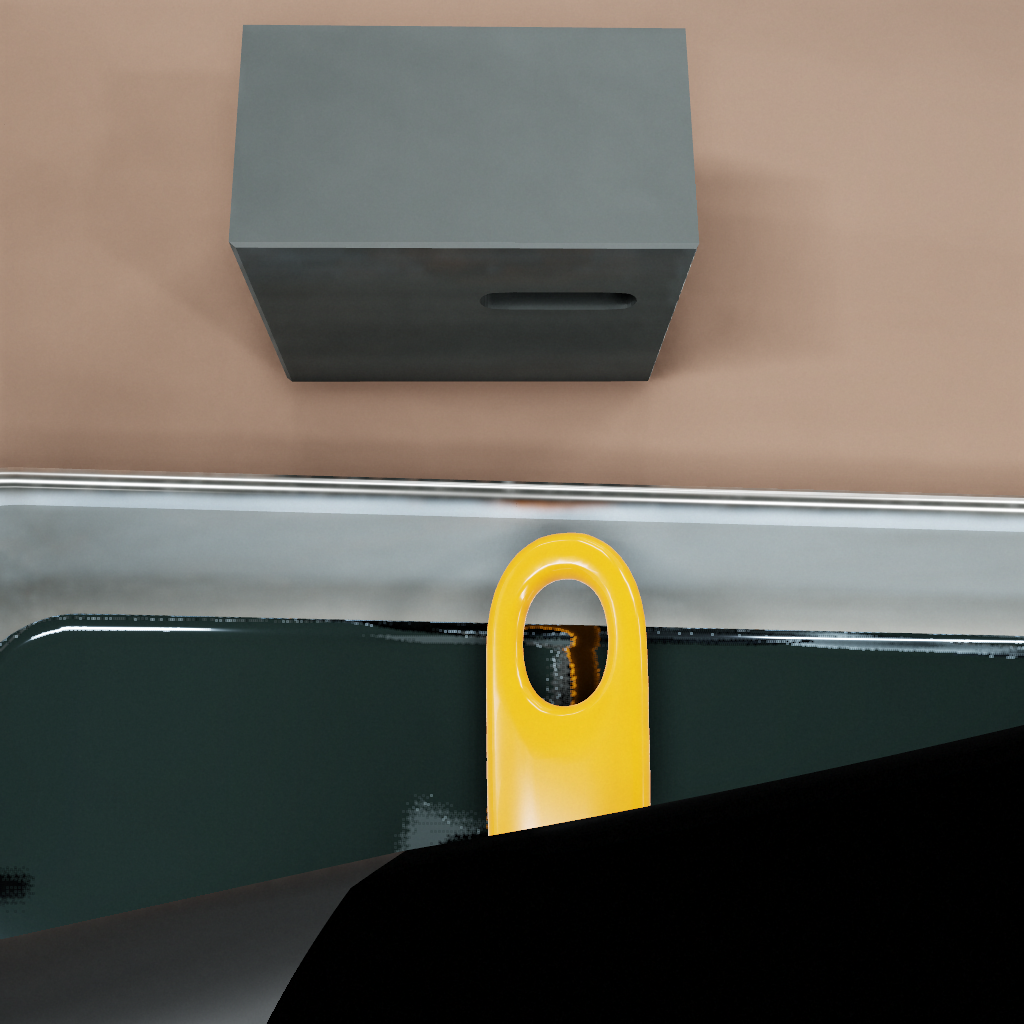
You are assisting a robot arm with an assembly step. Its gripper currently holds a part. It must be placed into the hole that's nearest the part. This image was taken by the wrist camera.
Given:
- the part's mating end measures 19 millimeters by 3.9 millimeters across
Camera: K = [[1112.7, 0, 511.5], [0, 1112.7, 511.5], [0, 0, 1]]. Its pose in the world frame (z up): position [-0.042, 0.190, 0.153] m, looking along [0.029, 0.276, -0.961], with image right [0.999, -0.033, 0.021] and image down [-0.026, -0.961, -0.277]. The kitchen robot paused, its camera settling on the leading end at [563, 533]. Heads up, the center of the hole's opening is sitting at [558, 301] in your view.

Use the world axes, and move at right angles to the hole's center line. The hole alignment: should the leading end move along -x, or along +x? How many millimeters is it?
0 mm
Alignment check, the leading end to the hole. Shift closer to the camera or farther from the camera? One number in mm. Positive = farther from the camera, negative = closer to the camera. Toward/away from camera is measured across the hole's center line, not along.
1
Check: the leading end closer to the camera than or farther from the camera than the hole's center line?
closer
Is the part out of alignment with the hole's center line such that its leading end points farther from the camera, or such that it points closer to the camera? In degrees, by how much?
1 degree farther
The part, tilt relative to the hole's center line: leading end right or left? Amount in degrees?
1 degree right
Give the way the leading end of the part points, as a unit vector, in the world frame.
[0.04, 1.00, -0.01]
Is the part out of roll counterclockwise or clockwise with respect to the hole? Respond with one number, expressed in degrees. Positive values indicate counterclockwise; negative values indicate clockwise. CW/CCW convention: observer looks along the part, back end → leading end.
20
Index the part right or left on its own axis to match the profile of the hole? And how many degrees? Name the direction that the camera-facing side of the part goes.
20 degrees right
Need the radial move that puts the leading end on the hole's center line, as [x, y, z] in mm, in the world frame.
[0.1, 0.0, -0.8]
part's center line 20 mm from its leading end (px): [565, 703]
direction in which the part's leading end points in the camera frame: [0.00, -0.96, 0.29]
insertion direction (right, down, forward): [-0.01, -0.96, 0.28]
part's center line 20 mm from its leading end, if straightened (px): [567, 704]
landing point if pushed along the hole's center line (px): [557, 298]
